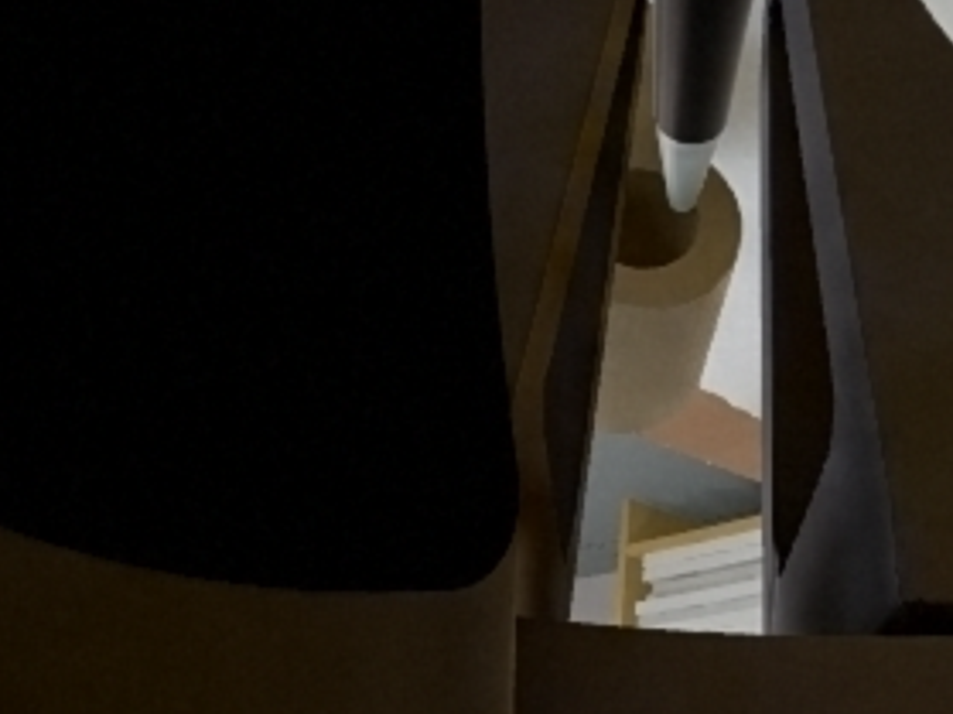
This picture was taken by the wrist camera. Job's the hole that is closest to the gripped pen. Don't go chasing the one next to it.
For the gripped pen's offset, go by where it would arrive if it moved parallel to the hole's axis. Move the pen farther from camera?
No
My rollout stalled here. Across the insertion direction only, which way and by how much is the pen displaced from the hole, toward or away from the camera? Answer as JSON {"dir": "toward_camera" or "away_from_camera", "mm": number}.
{"dir": "away_from_camera", "mm": 2.7}
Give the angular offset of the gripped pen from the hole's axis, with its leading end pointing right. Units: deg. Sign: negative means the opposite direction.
3
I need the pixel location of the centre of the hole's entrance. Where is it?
(640, 217)
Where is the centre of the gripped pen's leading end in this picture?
(681, 205)
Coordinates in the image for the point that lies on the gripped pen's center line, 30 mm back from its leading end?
(696, 62)
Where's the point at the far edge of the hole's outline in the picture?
(651, 169)
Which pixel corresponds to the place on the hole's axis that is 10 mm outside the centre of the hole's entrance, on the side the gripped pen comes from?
(648, 174)
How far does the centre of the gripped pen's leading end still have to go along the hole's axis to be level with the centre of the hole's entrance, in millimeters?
0.4 mm
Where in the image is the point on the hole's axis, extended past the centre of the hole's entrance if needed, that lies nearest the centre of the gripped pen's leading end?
(641, 216)
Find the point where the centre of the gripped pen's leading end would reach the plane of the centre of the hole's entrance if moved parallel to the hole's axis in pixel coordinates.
(681, 206)
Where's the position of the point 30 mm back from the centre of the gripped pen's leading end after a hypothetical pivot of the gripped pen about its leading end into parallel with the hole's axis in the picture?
(714, 60)
